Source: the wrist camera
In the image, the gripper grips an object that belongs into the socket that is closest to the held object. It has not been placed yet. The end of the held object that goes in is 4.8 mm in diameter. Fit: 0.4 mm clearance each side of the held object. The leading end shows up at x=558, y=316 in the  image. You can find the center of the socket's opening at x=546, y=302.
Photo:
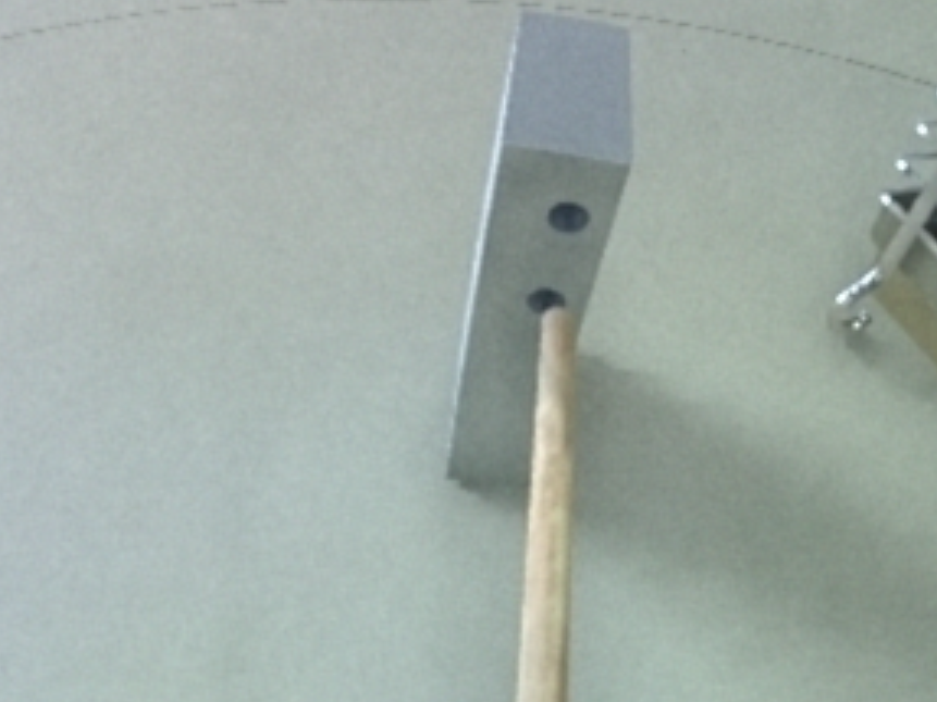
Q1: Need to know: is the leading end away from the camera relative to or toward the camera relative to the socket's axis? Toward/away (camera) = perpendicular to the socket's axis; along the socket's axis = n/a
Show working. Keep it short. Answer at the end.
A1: Leading end at x=558, y=316, socket at x=546, y=302
Gap along the axis ≈ 5.3 mm
Pushed straight in, it lands at x=560, y=292
Its miss has a component of 10.3 px toward the camera
Scale that way ≈ 4.9 px/mm
Offset = 10.3 / 4.9 = 2.1 mm
Answer: toward
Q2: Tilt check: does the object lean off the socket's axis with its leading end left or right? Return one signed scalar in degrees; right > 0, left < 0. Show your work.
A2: Leading end at x=558, y=316
30 mm back along its center line: x=552, y=496
If it were straight, that would be at x=549, y=479
The difference has a component of 4.3 px right
At about 8.1 px/mm, that's 4.3 / 8.1 = 0.5 mm
Its tail end leans asin(0.5 / 30) = 1° that way, so its leading end points left
Answer: -1
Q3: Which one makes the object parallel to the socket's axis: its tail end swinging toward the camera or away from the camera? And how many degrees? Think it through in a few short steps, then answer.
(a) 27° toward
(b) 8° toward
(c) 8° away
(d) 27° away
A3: If it were straight, the object would be seen about 43° from end-on
It's seen about 51° from end-on
Its tail end leans 51 - 43 = 8° away from the camera, so its leading end points toward the camera
Answer: b
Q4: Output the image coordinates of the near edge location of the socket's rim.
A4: x=547, y=288
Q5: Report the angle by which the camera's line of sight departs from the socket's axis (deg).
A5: 42
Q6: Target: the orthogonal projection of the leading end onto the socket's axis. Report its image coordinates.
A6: x=544, y=326
